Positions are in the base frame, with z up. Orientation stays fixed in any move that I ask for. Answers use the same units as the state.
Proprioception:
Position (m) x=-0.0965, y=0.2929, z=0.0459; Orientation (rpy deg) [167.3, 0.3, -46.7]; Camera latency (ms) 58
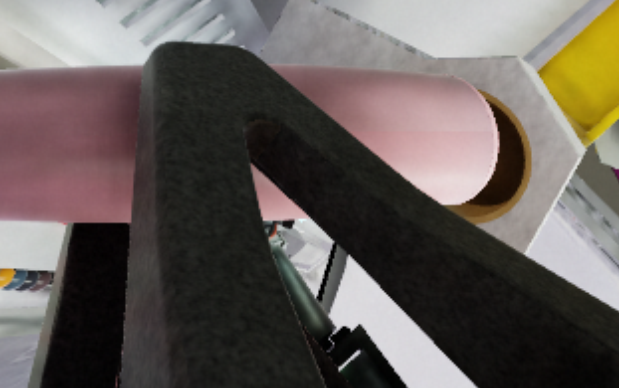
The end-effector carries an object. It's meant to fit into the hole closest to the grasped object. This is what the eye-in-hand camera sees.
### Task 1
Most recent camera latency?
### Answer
58 ms

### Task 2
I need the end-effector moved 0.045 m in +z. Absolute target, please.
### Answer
x=-0.0965, y=0.2929, z=0.0909
